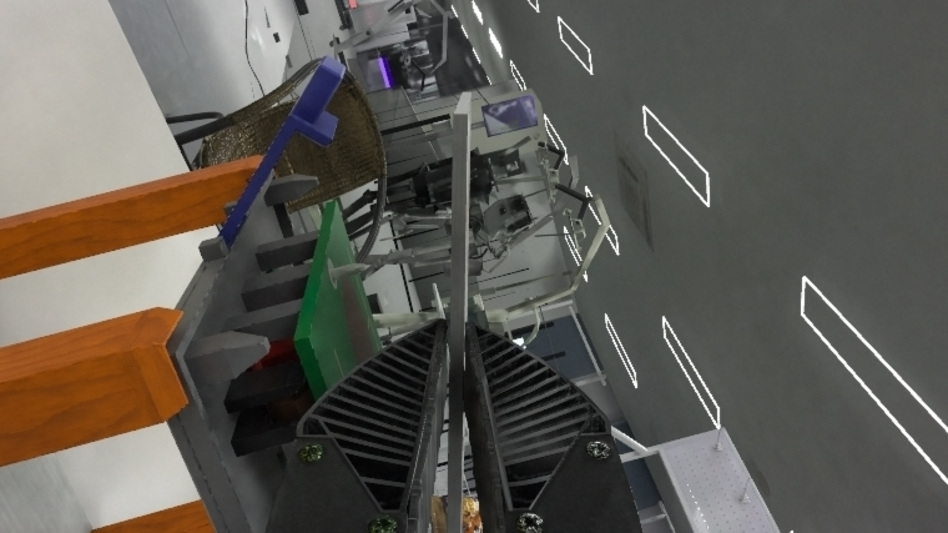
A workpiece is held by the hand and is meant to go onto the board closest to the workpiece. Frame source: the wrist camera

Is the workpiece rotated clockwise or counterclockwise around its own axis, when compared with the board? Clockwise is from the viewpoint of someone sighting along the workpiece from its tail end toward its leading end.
clockwise

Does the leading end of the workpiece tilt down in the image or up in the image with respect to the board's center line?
up

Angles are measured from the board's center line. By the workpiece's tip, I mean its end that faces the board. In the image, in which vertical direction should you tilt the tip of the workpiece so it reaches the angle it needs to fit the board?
Down

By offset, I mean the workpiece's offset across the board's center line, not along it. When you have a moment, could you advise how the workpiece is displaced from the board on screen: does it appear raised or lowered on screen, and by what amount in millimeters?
Raised, 31 mm

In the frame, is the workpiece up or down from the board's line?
It's up from the line in the frame.

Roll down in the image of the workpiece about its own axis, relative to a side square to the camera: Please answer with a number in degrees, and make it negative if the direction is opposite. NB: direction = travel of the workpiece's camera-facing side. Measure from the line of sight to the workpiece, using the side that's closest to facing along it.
+19

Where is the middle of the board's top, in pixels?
(380, 420)

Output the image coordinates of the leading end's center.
(455, 305)

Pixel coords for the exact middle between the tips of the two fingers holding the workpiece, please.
(455, 366)

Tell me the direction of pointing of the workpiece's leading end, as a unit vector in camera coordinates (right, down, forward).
[-1.00, -0.02, -0.03]

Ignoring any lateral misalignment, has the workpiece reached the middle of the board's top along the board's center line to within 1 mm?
no

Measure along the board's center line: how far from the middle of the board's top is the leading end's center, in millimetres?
34 mm

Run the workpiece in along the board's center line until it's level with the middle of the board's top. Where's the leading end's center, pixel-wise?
(359, 330)

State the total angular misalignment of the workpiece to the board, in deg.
16
